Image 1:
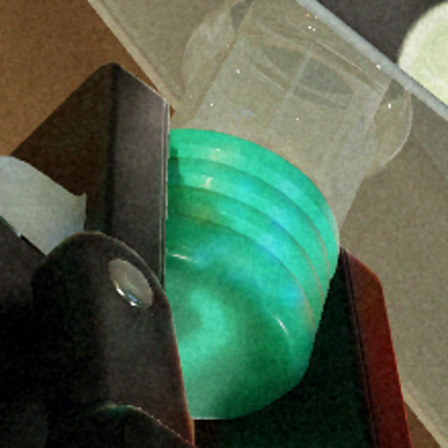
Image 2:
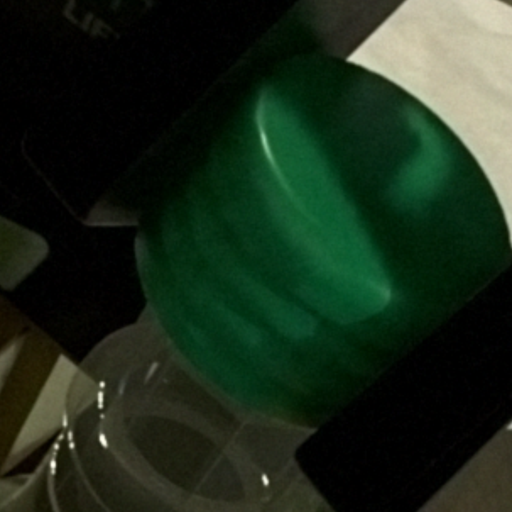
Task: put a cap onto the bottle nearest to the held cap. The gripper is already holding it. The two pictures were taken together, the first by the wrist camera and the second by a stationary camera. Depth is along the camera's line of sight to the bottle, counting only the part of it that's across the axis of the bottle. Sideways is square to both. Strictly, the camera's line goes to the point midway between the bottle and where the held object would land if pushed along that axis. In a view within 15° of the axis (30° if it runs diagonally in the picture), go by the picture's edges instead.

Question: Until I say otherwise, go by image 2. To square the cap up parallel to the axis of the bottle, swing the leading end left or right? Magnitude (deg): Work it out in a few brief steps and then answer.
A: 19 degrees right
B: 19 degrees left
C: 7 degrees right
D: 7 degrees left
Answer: Leading end at (272, 299)
10 mm back along its center line: (339, 227)
If it were straight, that would be at (325, 220)
The difference has a component of 15.0 px right
At about 12.86 px/mm, that's 15.0 / 12.86 = 1.2 mm
Its rear end leans asin(1.2 / 10) = 7° that way, so its leading end points left
Answer: C
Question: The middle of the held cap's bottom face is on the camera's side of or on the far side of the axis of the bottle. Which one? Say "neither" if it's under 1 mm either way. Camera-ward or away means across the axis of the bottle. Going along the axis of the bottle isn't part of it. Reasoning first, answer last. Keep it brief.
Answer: Image 2: leading end at (272, 299), bottle at (270, 334)
Image 1: leading end at (215, 215), bottle at (244, 192)
Let g be the gap along the axis, d the offset away from image 2's camera, and s the offset to the right in image 2
s ≈ -1.5 mm
In image 2 it looks 2.5 mm out along the axis: 0.72 g + 0.7 d + 0.01 s = 2.5
In image 1 it looks 3.4 mm out along the axis: 0.76 g - 0.64 d + 0.08 s = 3.4
Solving: g = 4.1 mm, d = -0.6 mm
Answer: neither
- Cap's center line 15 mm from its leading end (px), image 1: (177, 328)
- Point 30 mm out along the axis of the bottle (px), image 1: (131, 414)
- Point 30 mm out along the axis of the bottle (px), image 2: (445, 81)
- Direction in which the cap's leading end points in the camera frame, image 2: [-0.58, 0.56, 0.60]
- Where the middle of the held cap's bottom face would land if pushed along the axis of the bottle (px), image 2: (253, 328)
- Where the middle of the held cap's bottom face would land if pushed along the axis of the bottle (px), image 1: (229, 187)
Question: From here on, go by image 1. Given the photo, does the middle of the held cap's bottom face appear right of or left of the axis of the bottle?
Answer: Left
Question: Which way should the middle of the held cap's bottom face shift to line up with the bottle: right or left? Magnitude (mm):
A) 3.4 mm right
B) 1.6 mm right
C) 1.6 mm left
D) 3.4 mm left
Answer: B
